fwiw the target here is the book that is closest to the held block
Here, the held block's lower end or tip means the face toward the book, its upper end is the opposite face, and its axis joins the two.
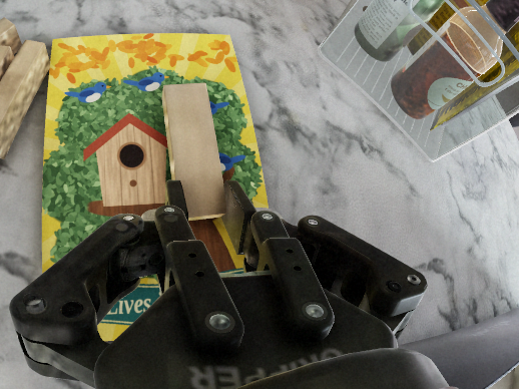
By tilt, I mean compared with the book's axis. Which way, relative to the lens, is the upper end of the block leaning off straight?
Toward the lens

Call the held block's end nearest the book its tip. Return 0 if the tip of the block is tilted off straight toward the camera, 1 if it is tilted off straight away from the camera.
1

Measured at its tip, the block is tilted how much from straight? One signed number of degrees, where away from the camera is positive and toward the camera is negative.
+4°

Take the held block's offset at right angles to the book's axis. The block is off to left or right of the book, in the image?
Right

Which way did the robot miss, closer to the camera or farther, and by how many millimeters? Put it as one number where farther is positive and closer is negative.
+8.5 mm
